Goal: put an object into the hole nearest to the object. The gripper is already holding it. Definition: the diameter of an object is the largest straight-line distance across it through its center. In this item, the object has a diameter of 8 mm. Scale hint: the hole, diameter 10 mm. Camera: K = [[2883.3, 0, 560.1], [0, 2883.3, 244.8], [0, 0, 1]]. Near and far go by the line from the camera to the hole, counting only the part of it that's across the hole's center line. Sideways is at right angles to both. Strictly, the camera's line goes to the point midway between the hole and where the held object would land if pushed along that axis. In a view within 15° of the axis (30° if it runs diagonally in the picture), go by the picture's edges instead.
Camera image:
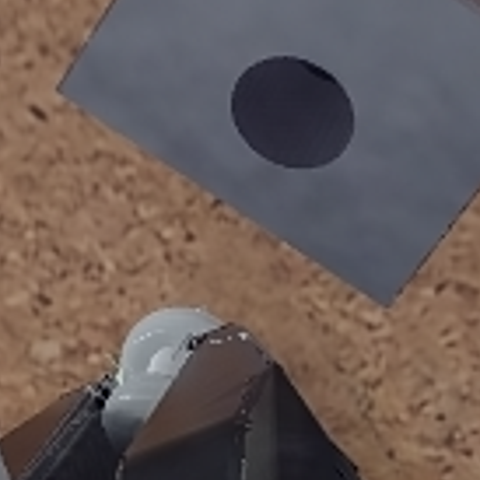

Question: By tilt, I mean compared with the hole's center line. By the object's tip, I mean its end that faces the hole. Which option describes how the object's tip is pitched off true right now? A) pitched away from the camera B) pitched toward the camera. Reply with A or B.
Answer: A
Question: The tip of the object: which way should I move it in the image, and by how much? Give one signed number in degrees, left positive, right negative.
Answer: -3°
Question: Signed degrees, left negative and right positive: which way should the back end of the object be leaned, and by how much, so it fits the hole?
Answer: -3°
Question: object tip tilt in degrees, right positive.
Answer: -3
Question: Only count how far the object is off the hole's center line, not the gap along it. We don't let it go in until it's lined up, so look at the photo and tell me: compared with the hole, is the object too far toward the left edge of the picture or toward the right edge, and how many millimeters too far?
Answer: Toward the right edge, 1.4 mm
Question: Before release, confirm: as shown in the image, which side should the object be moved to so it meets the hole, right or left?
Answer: Left
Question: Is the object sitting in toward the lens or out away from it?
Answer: in
